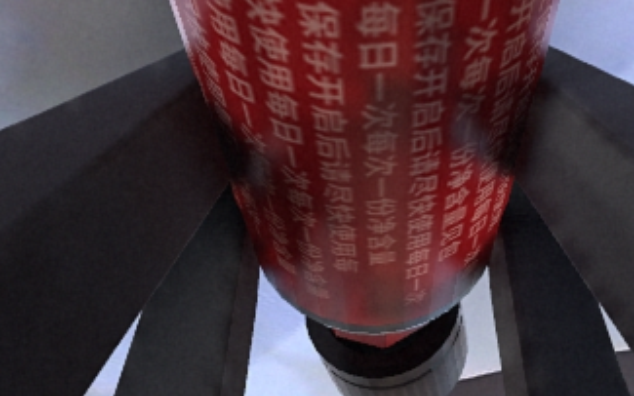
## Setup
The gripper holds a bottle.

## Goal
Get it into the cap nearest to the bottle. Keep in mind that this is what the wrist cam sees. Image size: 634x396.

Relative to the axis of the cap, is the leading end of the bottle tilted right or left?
left
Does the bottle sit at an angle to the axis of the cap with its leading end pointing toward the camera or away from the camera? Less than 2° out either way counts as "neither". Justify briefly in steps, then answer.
If it were straight, the bottle would be seen about 30° from end-on
It's seen about 23° from end-on
Its back end leans 30 - 23 = 7° toward the camera, so its leading end points away from the camera
Answer: away
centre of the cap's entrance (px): (380, 296)
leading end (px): (377, 285)
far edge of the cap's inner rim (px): (364, 247)
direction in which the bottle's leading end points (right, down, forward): [-0.05, 0.60, 0.80]
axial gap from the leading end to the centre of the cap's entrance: 3.3 mm
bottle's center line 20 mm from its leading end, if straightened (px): (345, 189)
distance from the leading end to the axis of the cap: 0.4 mm
